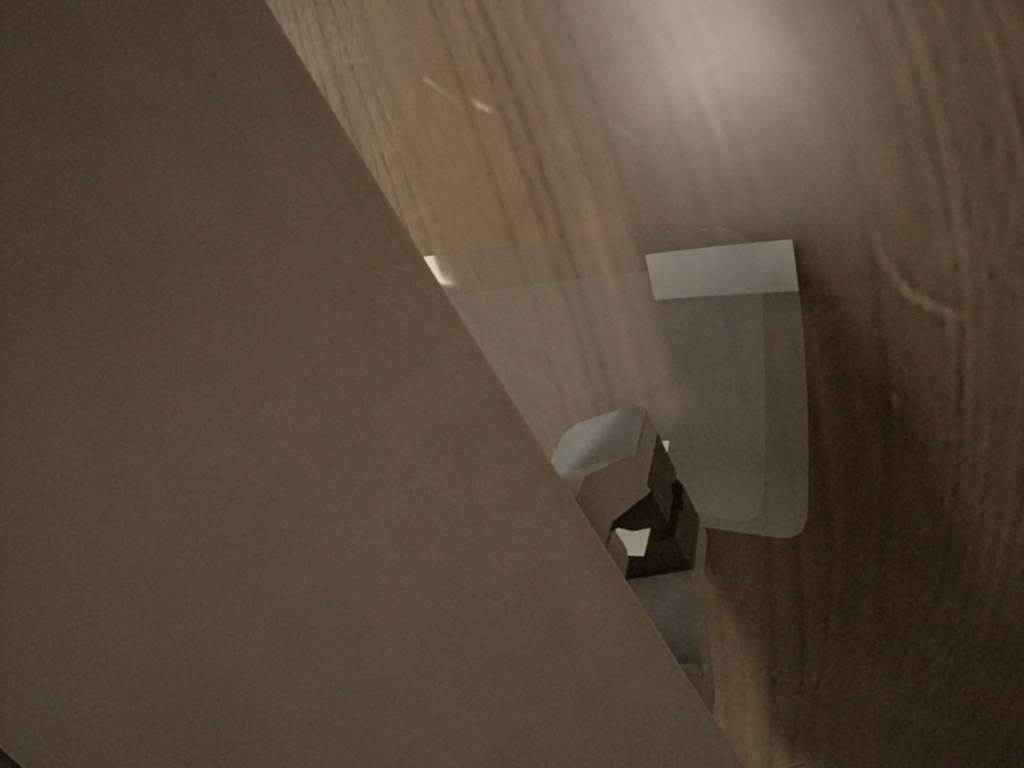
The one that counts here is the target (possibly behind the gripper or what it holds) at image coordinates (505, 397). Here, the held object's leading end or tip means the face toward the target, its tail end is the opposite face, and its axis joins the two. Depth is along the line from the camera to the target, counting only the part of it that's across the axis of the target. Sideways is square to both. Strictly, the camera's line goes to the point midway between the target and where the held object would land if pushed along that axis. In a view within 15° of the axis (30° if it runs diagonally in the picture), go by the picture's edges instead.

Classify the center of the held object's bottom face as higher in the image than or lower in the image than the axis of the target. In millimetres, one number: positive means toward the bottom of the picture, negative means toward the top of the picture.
-11.9
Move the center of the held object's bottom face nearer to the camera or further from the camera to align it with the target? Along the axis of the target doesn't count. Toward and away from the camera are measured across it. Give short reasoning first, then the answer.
Leading end at (470, 365), target at (505, 397)
Gap along the axis ≈ 2.6 mm
Pushed straight on, it lands at (476, 362)
Its miss has a component of 6.4 px further from the camera
Scale that way ≈ 2.52 px/mm
Offset = 6.4 / 2.52 = 2.5 mm
=> nearer
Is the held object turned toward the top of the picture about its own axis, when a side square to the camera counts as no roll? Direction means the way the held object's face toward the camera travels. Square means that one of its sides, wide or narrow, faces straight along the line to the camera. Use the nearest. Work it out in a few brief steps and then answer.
Across its leading end, its midline runs from (444, 253) to (493, 464)
Square to the camera, that would run from (417, 266) to (523, 464)
So it's rolled about 22° toward the bottom of the picture
=> no
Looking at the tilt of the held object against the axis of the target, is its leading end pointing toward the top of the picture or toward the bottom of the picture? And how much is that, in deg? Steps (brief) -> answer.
Leading end at (470, 365)
10 mm back along its center line: (443, 380)
If it were straight, that would be at (443, 380)
The difference has a component of 0.6 px toward the top of the picture
At about 3.99 px/mm, that's 0.6 / 3.99 = 0.2 mm
Its tail end leans asin(0.2 / 10) = 1° that way, so its leading end points toward the bottom of the picture
=> 1° down
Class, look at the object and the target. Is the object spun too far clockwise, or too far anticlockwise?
clockwise
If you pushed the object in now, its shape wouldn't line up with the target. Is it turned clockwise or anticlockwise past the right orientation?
It's turned clockwise past it.
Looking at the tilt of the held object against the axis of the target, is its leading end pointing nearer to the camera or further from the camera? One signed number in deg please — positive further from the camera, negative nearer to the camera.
-1
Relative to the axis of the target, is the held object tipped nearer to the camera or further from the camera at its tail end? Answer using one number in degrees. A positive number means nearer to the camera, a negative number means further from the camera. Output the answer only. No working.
-1
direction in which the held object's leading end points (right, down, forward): [0.63, -0.38, 0.68]
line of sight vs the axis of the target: 48°
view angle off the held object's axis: 50°
